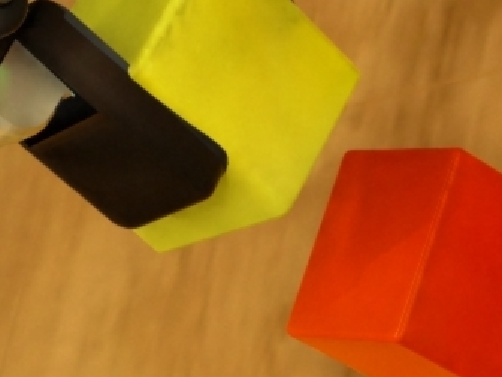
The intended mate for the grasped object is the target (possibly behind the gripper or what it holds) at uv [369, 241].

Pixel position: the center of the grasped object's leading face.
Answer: x=260, y=164
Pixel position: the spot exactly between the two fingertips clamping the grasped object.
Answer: x=216, y=121
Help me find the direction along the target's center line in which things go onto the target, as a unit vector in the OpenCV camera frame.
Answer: [0.67, 0.38, 0.64]
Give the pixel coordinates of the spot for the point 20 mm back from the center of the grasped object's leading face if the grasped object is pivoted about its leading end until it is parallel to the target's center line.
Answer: x=162, y=109
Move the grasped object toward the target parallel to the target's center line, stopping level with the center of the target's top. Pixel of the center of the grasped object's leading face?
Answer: x=366, y=224
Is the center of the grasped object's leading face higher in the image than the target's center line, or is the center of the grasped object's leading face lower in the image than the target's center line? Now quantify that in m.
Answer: 0.0021 m higher
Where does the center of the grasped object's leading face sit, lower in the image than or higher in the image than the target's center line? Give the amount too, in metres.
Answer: 0.0021 m higher
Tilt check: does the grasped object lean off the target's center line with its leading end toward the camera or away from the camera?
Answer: Toward
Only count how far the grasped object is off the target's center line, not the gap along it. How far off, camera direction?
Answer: 2.8 mm too far from the camera.
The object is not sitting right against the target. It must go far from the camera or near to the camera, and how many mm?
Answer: Near to the camera, by 2.8 mm.
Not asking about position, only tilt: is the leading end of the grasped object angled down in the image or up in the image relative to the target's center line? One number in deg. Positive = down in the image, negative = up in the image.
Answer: 12.7
